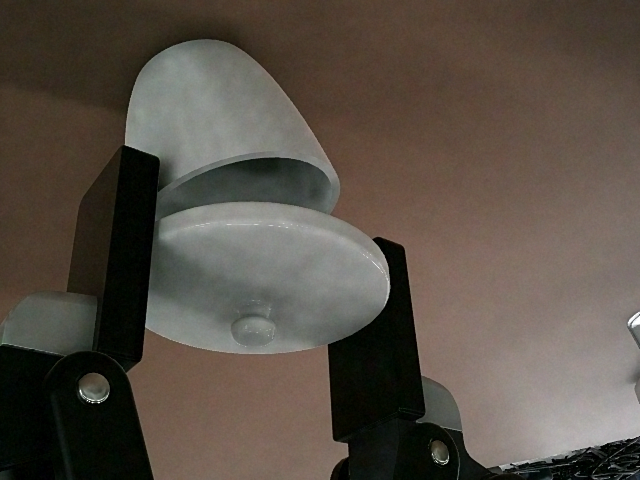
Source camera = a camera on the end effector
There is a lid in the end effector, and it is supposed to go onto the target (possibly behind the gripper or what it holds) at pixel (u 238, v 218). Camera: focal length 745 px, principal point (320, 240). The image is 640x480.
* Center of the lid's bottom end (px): (254, 277)
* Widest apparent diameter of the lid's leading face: 270 px
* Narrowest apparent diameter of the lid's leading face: 137 px
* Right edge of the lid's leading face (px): (388, 269)
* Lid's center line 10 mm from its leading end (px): (253, 324)
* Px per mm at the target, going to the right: 5.0
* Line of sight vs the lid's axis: 60°
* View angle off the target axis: 60°
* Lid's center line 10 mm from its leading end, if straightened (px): (270, 324)
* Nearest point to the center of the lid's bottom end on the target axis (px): (257, 277)
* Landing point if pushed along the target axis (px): (235, 218)
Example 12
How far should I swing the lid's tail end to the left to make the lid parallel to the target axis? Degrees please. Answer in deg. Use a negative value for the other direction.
-17
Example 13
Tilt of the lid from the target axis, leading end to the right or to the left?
Right
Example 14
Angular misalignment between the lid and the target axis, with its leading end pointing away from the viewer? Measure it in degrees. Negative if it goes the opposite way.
7
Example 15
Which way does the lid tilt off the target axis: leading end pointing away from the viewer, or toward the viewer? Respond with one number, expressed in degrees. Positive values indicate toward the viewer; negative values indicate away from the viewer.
-7
